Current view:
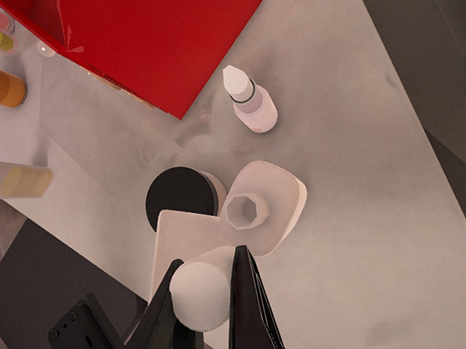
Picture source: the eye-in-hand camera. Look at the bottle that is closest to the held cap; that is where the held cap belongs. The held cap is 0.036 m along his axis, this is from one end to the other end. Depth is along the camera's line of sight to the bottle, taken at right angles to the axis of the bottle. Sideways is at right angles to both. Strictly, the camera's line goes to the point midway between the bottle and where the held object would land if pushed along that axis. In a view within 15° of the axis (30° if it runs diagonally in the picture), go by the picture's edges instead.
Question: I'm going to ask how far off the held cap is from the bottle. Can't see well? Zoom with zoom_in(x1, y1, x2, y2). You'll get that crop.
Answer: zoom_in(70, 109, 310, 349)
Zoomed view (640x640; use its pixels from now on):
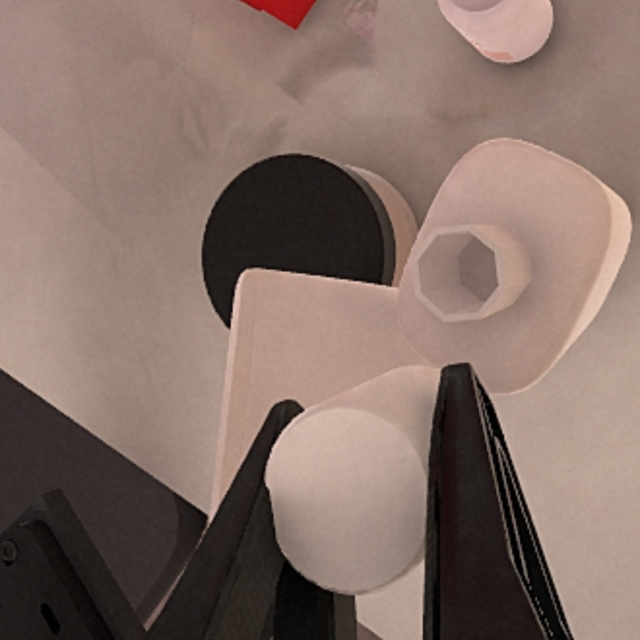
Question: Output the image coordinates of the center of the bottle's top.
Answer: (457, 273)
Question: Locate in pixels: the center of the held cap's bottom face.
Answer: (417, 440)
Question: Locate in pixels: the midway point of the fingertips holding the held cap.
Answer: (375, 411)
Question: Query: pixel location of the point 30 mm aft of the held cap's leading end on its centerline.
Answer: (361, 485)
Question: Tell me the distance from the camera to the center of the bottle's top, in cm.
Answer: 15.7 cm
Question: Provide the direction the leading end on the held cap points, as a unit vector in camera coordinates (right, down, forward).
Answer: [0.24, 0.13, 0.96]
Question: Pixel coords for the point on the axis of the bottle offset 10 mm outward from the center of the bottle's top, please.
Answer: (443, 275)
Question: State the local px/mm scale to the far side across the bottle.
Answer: 4.7
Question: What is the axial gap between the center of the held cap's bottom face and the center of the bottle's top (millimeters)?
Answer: 20.3 mm
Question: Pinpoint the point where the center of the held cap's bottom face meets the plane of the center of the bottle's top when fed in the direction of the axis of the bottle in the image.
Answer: (449, 414)
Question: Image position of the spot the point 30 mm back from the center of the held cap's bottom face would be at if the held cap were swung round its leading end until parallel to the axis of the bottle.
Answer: (350, 495)
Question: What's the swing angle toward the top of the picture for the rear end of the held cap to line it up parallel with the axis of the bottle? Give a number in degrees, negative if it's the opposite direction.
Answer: -1
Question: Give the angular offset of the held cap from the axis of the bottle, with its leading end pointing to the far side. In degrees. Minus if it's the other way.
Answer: +4
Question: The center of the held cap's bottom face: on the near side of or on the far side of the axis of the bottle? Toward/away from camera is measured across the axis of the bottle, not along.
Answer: far side
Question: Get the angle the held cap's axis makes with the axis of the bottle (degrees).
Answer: 4°
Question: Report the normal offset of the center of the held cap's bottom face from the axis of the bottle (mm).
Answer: 28.6 mm
